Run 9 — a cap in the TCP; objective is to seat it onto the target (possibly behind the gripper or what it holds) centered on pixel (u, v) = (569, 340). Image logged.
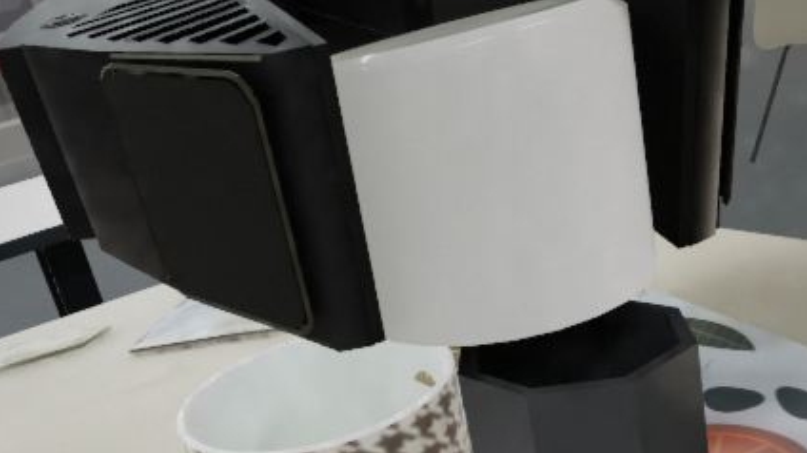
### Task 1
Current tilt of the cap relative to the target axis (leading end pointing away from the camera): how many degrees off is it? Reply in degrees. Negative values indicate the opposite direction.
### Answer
1
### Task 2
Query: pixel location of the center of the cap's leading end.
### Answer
x=500, y=282
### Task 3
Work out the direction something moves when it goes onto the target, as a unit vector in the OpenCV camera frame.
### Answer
[0.23, 0.92, 0.32]
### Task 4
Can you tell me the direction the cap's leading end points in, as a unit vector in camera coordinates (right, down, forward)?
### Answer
[0.24, 0.91, 0.33]
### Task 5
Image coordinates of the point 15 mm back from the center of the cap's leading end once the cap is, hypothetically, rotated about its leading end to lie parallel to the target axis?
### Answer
x=475, y=139
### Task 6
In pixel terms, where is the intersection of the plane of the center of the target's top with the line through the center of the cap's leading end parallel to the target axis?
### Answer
x=512, y=351
